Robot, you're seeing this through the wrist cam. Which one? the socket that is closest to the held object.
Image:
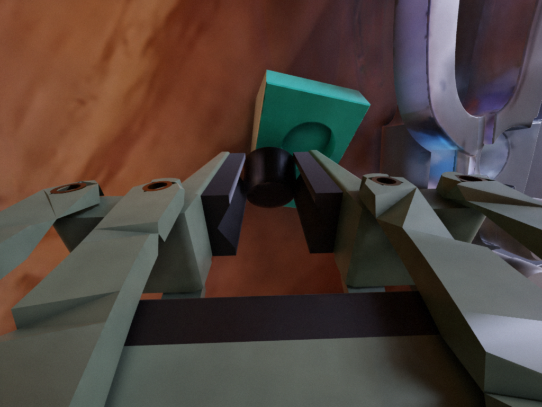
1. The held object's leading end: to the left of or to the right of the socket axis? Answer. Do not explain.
Left

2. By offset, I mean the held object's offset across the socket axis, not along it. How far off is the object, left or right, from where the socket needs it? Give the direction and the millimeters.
22.7 mm left

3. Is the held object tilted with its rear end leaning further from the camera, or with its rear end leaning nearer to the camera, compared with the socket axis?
Further

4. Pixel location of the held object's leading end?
(269, 166)

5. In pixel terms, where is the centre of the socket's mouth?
(307, 148)

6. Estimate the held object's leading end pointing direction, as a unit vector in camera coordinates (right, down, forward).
[-0.03, -0.85, 0.52]

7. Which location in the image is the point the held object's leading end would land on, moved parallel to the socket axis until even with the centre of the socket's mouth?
(269, 150)
